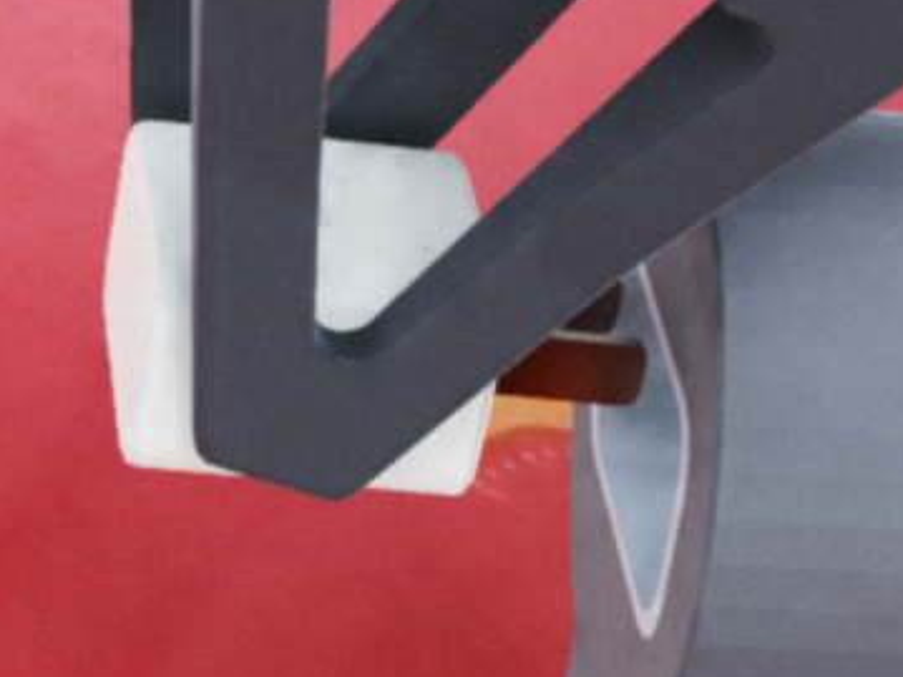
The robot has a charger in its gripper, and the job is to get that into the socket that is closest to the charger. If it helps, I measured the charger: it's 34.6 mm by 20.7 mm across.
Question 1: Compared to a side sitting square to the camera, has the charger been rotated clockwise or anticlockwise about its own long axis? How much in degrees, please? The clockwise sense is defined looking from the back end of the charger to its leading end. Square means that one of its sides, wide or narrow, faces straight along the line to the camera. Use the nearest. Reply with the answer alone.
clockwise, 29 degrees
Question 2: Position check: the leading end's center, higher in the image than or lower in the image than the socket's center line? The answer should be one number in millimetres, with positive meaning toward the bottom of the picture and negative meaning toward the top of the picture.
-8.4
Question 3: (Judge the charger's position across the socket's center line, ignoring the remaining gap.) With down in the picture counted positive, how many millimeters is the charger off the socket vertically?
-8.4 mm
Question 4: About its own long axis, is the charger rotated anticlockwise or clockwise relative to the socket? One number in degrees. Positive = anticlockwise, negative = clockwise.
2
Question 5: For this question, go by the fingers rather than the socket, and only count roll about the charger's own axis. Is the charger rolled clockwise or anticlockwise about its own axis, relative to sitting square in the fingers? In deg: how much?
clockwise, 1 degree
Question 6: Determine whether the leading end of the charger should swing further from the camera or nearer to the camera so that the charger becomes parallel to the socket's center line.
nearer
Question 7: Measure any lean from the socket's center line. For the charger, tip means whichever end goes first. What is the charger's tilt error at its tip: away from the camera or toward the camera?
The tip is off by 2° away from the camera.
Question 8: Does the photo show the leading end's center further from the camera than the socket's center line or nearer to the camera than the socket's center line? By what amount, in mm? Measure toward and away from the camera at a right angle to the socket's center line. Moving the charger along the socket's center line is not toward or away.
nearer, 9.4 mm
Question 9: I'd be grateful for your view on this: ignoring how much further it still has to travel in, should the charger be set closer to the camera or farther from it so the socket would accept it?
farther
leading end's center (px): (630, 338)
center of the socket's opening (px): (637, 430)
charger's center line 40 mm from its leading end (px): (195, 294)
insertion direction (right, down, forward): [0.99, 0.06, 0.13]
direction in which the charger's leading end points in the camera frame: [0.98, 0.10, 0.17]
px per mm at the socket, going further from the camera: 2.3
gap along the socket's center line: 3.3 mm
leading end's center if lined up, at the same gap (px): (603, 428)
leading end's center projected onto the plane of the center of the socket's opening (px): (665, 340)
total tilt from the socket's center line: 3 degrees
